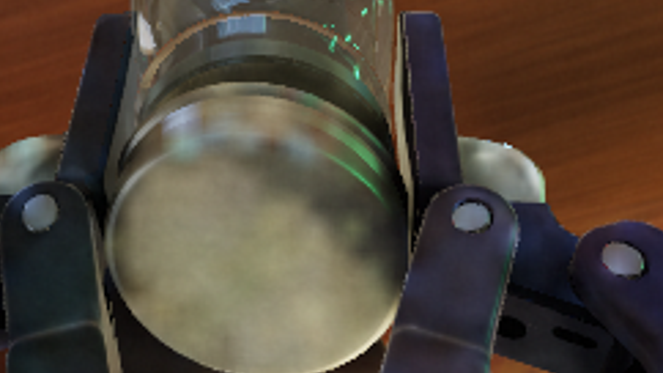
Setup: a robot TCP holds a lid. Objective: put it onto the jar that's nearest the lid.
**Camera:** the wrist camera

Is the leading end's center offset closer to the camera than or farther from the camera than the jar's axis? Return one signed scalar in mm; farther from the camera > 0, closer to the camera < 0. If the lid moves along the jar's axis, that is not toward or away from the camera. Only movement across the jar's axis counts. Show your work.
Leading end at (262, 210), jar at (264, 176)
Gap along the axis ≈ 2.6 mm
Pushed straight on, it lands at (262, 199)
Its miss has a component of 23.2 px farther from the camera
Scale that way ≈ 5.13 px/mm
Offset = 23.2 / 5.13 = 4.5 mm
=> +4.5

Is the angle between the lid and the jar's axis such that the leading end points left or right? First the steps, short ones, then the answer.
Leading end at (262, 210)
10 mm back along its center line: (259, 255)
If it were straight, that would be at (265, 256)
The difference has a component of 5.8 px left
At about 6.88 px/mm, that's 5.8 / 6.88 = 0.8 mm
Its tail end leans asin(0.8 / 10) = 5° that way, so its leading end points right
=> right
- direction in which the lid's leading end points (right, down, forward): [0.05, -0.43, 0.90]
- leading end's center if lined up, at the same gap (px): (264, 187)
